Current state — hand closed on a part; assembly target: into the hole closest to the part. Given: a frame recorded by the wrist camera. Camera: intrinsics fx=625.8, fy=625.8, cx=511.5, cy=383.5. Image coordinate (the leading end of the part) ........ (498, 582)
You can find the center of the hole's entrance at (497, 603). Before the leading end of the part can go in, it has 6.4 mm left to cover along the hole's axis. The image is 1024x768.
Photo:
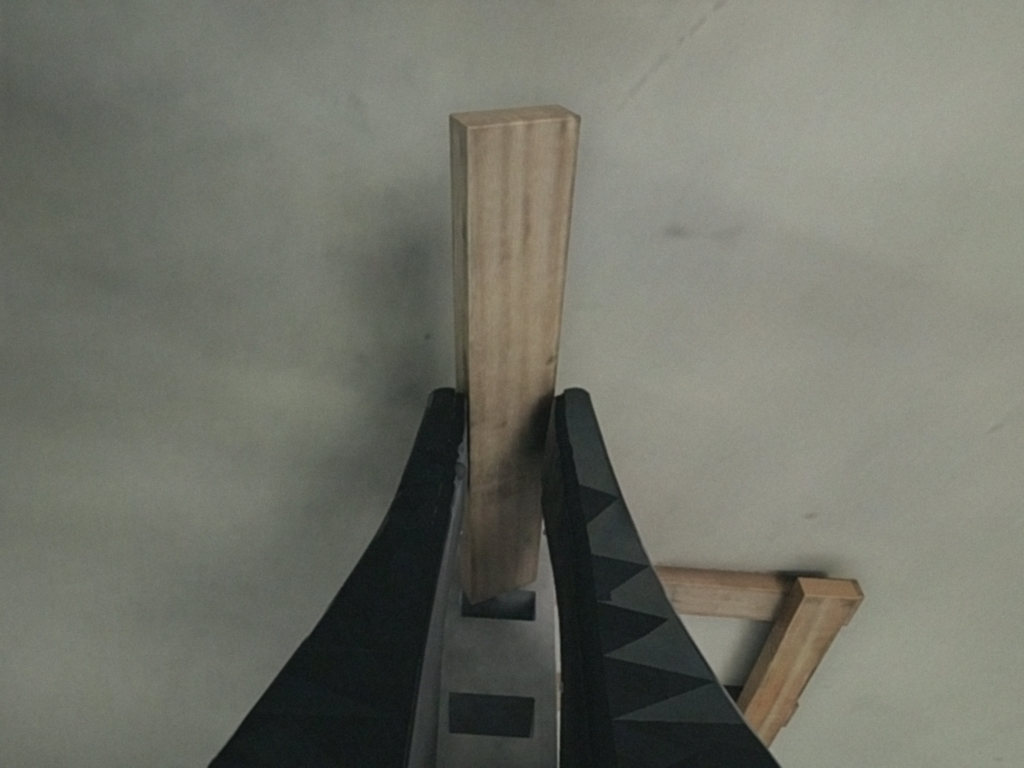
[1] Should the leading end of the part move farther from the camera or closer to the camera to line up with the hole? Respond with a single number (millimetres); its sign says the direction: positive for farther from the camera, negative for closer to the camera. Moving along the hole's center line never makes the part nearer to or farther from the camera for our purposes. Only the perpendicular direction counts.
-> -1.6

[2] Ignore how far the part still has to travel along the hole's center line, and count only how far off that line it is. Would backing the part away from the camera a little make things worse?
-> Yes

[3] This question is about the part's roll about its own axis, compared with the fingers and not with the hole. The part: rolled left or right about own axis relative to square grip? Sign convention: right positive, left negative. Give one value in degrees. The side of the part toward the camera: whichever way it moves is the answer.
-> +25
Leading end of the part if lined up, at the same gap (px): (498, 587)
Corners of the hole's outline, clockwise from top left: (461, 586), (535, 591), (535, 621), (457, 616)
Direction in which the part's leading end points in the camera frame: [-0.04, 0.80, 0.60]

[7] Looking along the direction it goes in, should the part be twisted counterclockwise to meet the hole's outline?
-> No.

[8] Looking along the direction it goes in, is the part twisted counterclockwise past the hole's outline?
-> Yes.
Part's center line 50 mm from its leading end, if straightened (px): (507, 425)

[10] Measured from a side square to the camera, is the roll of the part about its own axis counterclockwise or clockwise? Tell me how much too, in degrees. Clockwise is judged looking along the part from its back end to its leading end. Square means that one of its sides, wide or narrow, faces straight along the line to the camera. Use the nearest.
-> Counterclockwise, 26 degrees
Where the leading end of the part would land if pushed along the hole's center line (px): (498, 598)

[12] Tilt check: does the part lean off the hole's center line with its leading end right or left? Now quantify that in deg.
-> Right, 1 degree

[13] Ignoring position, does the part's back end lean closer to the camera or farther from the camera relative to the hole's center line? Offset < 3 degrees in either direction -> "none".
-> none
